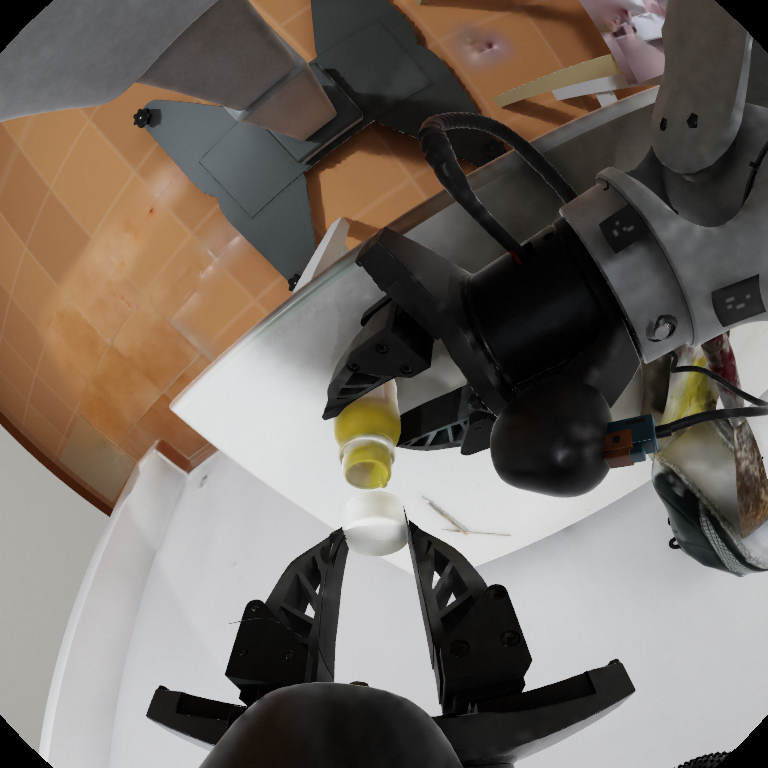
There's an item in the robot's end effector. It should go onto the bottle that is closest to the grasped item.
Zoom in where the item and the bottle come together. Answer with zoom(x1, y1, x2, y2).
zoom(330, 420, 460, 550)
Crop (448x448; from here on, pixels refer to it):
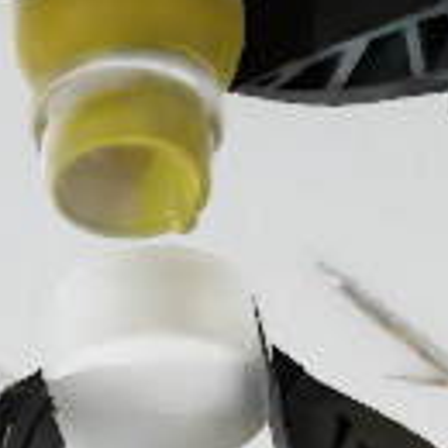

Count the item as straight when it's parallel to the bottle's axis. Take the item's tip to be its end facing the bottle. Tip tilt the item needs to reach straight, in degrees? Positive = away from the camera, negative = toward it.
-7°

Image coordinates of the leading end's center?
(156, 319)

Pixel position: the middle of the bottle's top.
(133, 196)

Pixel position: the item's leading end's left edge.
(45, 320)

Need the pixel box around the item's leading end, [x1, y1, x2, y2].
[45, 244, 266, 384]

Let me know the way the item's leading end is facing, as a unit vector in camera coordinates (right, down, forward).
[-0.04, -0.48, 0.88]

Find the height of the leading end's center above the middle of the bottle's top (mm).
22.9 mm

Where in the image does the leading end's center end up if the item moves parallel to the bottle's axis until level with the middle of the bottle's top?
(152, 196)

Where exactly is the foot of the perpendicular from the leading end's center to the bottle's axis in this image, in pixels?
(135, 319)

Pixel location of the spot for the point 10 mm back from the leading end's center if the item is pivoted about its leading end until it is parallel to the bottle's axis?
(158, 378)
